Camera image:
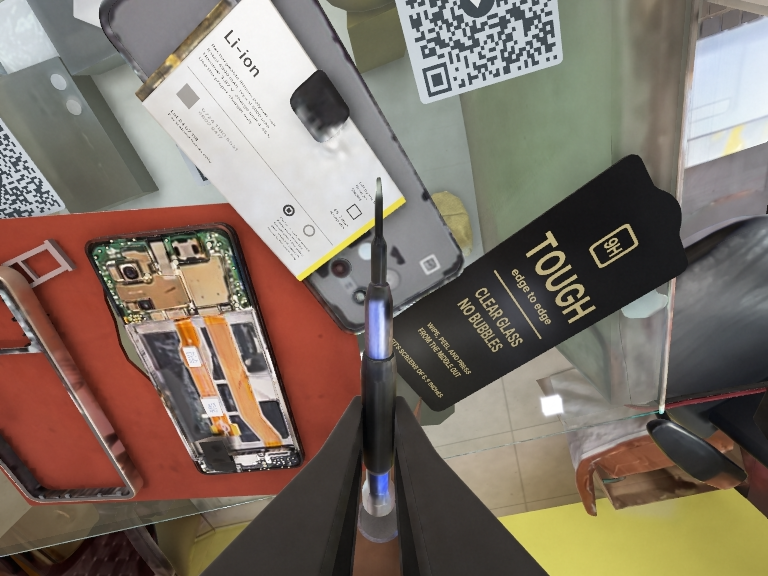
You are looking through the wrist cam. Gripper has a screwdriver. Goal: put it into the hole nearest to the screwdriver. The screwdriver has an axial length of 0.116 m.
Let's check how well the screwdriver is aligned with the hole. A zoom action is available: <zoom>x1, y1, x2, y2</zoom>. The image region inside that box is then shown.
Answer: <zoom>280, 376, 480, 576</zoom>
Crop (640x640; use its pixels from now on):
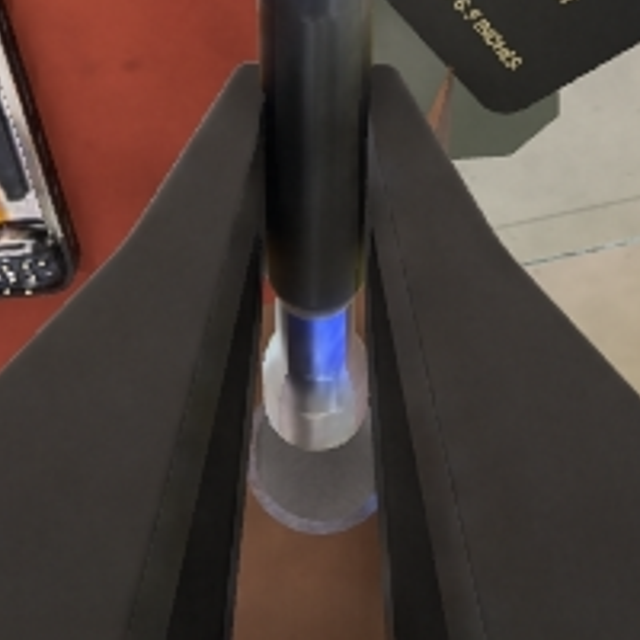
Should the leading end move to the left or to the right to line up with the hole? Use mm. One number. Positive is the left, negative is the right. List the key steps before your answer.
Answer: Leading end at (316,398), hole at (320,448)
Gap along the axis ≈ 12.4 mm
Pushed straight in, it lands at (316,463)
Its miss has a component of 4.2 px to the left
Scale that way ≈ 7.99 px/mm
Offset = 4.2 / 7.99 = 0.5 mm
Answer: -0.5
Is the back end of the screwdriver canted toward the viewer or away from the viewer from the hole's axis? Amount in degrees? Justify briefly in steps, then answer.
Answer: If it were straight, the screwdriver would be seen about 32° from end-on
It's seen about 32° from end-on
Its back end leans 32 - 32 = 0°
Answer: 0 degrees
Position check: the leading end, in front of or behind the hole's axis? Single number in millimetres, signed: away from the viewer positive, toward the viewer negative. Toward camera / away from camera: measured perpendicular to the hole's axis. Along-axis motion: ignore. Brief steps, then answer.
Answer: Leading end at (316,398), hole at (320,448)
Gap along the axis ≈ 12.4 mm
Pushed straight in, it lands at (316,463)
Its miss has a component of 15.6 px toward the viewer
Scale that way ≈ 8.67 px/mm
Offset = 15.6 / 8.67 = 1.8 mm
Answer: -1.8
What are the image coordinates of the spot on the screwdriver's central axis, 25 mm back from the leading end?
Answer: (315,251)
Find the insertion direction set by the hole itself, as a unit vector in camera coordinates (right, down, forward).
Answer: [0.00, 0.92, 0.39]
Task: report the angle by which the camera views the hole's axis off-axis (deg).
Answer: 30
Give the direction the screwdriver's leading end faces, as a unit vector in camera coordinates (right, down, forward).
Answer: [0.00, 0.92, 0.39]
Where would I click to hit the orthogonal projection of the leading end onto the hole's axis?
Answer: (320,383)
